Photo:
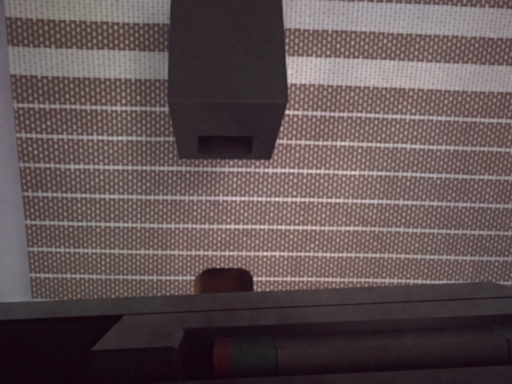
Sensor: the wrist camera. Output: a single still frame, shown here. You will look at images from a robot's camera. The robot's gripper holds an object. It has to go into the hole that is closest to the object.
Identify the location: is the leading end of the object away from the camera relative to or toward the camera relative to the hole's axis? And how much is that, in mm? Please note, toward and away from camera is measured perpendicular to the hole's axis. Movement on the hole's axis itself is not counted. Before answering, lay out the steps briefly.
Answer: Leading end at [222, 270], hole at [225, 145]
Gap along the axis ≈ 34.2 mm
Pushed straight in, it lands at [221, 157]
Its miss has a component of 11.6 px away from the camera
Scale that way ≈ 1.4 px/mm
Offset = 11.6 / 1.4 = 8.3 mm
Answer: away, 8.3 mm
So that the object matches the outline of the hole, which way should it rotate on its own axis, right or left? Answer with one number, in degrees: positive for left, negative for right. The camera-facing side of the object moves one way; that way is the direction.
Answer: 16
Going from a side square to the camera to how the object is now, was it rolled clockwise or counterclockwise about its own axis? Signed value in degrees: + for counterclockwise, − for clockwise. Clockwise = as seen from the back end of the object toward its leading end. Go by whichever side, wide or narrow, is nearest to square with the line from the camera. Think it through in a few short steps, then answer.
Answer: Across its leading end, its midline runs from [198, 269] to [246, 270]
Square to the camera, that would run from [197, 271] to [247, 269]
So it's rolled about 17° clockwise
Answer: -17
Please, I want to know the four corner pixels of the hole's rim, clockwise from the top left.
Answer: [195, 135], [255, 136], [251, 154], [197, 154]
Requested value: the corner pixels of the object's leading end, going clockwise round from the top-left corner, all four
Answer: [193, 272], [203, 265], [252, 267], [240, 273]
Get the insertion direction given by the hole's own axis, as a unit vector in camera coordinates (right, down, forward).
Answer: [-0.03, -0.94, 0.33]
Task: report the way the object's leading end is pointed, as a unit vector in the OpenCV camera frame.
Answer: [-0.05, -0.94, 0.34]
